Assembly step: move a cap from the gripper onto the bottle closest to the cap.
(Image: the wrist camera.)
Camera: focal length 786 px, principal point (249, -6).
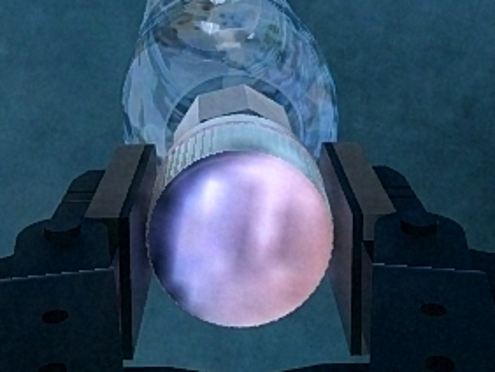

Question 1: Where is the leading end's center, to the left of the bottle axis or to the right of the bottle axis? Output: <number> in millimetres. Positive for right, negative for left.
-1

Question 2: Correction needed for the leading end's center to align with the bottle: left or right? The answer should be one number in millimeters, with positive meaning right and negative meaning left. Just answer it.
+1

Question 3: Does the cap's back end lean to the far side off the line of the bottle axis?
No

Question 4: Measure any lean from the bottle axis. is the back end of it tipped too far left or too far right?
left

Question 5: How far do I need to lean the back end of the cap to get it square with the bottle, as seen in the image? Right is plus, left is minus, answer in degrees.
2.4°
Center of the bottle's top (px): (238, 171)
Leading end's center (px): (239, 197)
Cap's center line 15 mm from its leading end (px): (239, 228)
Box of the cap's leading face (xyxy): [154, 114, 323, 277]
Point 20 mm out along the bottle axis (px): (245, 217)
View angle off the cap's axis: 20.2 deg
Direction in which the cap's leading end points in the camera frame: [-0.02, -0.10, 0.99]
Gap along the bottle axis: 10 mm
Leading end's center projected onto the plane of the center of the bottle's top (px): (236, 175)
